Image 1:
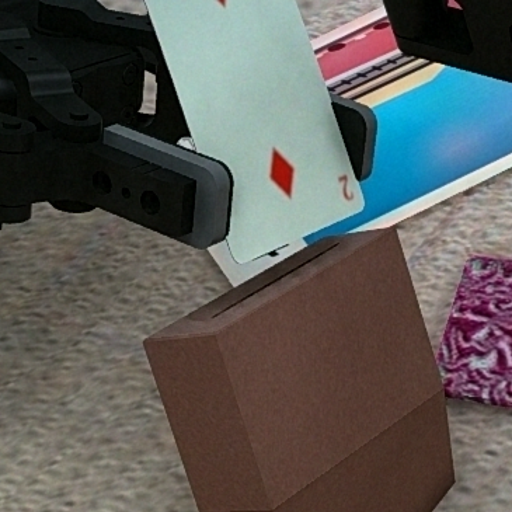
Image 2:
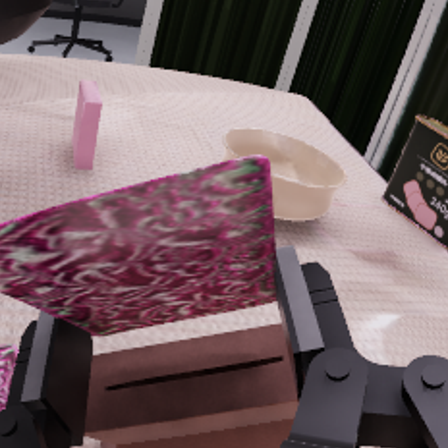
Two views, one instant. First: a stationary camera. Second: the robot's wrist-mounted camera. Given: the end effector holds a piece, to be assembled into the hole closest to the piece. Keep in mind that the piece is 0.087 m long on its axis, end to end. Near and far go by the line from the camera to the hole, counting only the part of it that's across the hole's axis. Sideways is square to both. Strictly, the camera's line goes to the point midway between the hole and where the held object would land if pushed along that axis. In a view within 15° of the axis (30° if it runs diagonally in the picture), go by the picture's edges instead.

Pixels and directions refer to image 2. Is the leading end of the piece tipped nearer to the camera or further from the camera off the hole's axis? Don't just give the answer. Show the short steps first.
If it were straight, the piece would be seen about 20° from end-on
It's seen about 16° from end-on
Its back end leans 20 - 16 = 4° nearer to the camera, so its leading end points further from the camera
Final answer: further
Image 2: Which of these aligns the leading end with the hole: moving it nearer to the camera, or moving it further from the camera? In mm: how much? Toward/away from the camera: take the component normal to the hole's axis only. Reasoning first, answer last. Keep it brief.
Image 2: leading end at [185, 319], hole at [192, 374]
Image 1: leading end at [303, 236], hole at [277, 279]
Let g be the gap along the axis, d the offset away from image 2's camera, and s the offset to the right in image 2
s ≈ 5.8 mm
In image 2 it looks 15.2 mm out along the axis: 0.24 g + 0.97 d - 0.07 s = 15.2
In image 1 it looks 8.6 mm out along the axis: 0.98 g - 0.08 d - 0.19 s = 8.6
Solving: g = 11.0 mm, d = 13.4 mm
Final answer: nearer, 13.4 mm
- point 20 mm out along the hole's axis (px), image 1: [255, 208]
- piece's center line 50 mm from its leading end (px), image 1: [240, 53]
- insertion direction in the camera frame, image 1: [0.29, 0.93, 0.23]
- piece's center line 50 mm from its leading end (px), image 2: [141, 273]
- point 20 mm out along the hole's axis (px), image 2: [183, 359]
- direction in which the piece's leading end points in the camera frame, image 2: [0.18, 0.16, 0.97]
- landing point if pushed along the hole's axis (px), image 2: [190, 330]
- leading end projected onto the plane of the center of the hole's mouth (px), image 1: [316, 276]
